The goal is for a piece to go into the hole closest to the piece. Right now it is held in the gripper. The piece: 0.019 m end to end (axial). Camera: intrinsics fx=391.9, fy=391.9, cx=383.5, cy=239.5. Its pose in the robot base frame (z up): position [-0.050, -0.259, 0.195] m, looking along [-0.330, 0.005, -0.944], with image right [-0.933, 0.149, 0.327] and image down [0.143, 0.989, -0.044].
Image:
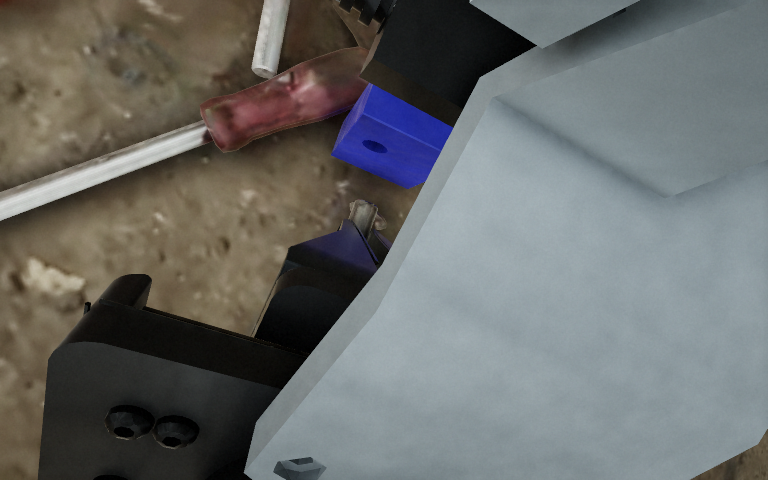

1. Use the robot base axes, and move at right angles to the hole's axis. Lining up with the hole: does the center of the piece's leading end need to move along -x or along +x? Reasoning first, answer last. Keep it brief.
Move right ≈ -4.9 mm, along [-0.86, 0.47, 0.21]
Move to the far side ≈ 9.5 mm, along [-0.19, 0.10, -0.98]
x: -4.9 × -0.86 + 9.5 × -0.19 = 2.4 mm
So: +x
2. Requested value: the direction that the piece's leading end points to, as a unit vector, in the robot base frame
[-0.49, -0.87, -0.01]
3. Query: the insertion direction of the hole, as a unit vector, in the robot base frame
[-0.48, -0.88, 0.00]
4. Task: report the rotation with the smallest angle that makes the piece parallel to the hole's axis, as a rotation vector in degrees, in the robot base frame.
[0, 0, 1]
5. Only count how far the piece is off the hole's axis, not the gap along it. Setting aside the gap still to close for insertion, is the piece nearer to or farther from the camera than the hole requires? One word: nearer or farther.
nearer
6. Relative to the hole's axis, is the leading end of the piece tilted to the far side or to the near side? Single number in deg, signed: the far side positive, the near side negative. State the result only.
0
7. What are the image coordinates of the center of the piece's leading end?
(367, 203)
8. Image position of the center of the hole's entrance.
(374, 146)
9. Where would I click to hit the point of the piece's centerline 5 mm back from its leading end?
(363, 215)
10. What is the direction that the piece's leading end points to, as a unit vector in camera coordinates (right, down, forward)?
[0.32, -0.93, 0.16]
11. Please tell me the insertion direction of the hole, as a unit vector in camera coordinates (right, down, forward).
[0.32, -0.94, 0.15]
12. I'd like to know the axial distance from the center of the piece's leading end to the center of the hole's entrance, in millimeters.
27.6 mm
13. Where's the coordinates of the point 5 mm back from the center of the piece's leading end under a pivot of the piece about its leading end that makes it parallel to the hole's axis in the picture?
(363, 215)
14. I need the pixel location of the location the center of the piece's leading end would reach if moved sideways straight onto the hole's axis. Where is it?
(354, 204)
